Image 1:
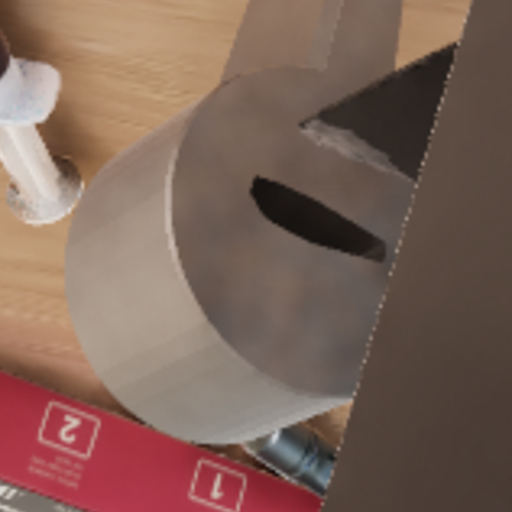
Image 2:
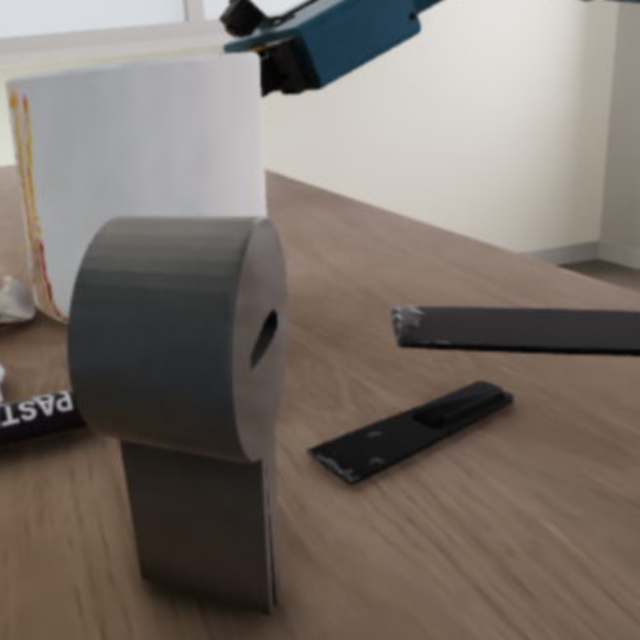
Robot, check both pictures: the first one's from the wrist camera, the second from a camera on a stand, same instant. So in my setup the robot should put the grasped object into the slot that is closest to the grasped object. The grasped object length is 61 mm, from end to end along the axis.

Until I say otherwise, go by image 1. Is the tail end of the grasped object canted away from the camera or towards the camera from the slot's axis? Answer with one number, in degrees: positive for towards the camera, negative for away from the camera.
2.7
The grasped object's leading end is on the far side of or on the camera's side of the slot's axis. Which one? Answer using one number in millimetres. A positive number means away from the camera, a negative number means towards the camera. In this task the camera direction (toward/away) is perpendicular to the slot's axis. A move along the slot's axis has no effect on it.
-5
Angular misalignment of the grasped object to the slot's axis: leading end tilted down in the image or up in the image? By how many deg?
up, 2.5 degrees
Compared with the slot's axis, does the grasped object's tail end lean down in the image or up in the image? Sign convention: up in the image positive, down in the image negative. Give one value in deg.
-2.5
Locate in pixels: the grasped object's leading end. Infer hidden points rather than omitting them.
(353, 157)
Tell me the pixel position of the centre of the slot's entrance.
(318, 224)
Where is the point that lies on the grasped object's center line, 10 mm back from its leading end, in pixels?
(408, 131)
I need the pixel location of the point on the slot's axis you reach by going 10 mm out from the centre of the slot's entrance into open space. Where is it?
(369, 197)
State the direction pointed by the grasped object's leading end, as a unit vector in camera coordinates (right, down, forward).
[-0.56, 0.38, 0.74]
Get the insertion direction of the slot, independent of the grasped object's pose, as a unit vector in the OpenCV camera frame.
[-0.57, 0.43, 0.70]
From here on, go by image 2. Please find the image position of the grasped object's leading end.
(388, 324)
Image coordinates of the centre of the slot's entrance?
(264, 336)
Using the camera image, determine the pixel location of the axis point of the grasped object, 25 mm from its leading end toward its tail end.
(593, 328)
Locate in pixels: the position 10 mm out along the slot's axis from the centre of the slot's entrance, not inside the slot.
(332, 343)
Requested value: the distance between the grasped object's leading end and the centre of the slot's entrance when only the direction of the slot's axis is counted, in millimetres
17 mm
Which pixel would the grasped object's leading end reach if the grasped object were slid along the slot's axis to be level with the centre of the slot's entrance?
(274, 315)
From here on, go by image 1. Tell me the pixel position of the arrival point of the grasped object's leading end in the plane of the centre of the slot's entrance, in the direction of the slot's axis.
(265, 206)
